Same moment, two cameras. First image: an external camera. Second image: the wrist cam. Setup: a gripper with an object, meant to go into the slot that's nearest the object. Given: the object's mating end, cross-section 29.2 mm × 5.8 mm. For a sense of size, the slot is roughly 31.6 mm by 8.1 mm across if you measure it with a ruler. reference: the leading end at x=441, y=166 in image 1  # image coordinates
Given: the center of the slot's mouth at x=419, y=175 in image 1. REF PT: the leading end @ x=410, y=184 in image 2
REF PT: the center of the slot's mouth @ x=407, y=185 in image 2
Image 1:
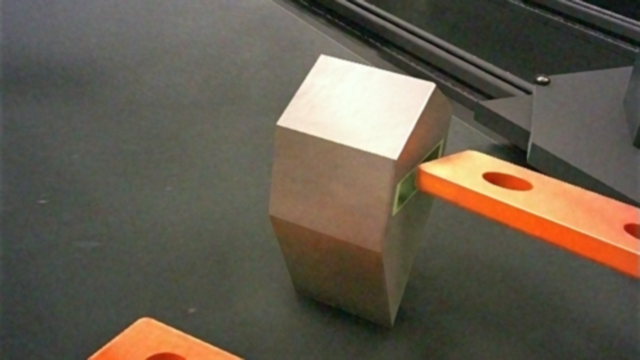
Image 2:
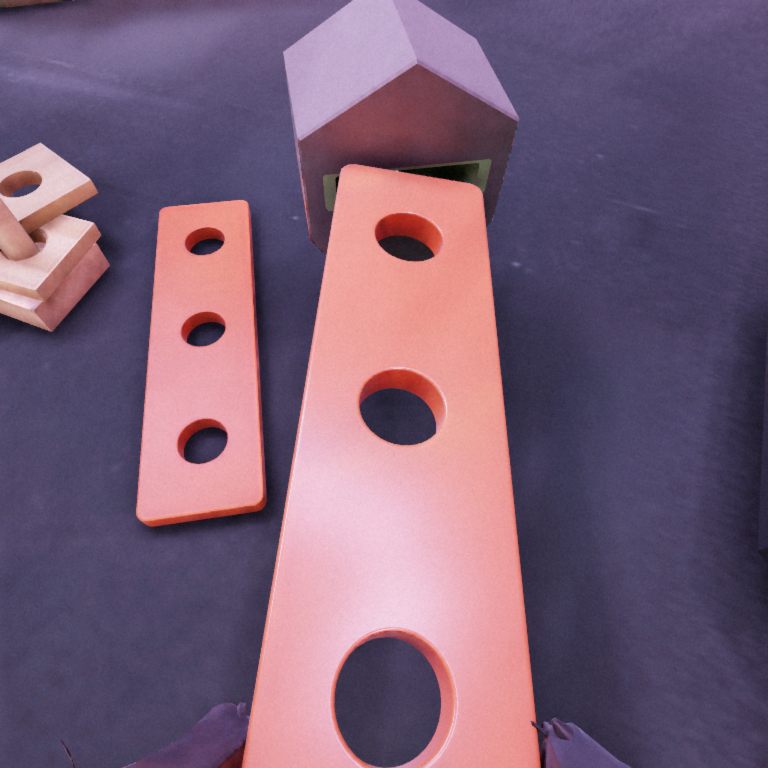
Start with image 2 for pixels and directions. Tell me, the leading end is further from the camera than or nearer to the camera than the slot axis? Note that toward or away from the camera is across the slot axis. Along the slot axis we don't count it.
Nearer
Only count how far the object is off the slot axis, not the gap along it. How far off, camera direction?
4.7 mm too close to the camera.
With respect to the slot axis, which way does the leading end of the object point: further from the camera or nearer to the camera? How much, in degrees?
6 degrees further
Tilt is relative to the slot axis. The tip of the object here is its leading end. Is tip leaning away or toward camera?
away
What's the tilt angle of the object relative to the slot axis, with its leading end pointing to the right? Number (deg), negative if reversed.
12
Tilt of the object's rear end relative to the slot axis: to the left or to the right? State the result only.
Left
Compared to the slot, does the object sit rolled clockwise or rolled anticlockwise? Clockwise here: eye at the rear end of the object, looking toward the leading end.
Clockwise
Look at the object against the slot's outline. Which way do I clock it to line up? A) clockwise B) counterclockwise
B
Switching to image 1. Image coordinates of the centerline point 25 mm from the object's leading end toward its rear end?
x=528, y=199
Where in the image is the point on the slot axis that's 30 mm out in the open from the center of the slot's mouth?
x=530, y=208
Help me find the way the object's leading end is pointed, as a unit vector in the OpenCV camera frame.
[-0.76, -0.33, 0.56]
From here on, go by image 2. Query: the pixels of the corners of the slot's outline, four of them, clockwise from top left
x=335, y=176, x=480, y=162, x=473, y=193, x=337, y=207
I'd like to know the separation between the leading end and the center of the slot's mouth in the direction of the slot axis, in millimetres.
5.6
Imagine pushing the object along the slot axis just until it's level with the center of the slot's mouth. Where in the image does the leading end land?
x=404, y=167
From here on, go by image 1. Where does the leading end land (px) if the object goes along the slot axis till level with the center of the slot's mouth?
x=421, y=160
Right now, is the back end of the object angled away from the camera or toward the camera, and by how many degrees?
Toward the camera, 13 degrees
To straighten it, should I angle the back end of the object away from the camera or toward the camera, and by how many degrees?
Away from the camera, 13 degrees
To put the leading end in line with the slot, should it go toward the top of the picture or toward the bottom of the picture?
Down
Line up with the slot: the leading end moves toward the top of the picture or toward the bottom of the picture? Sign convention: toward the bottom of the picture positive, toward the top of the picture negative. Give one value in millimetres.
3.8
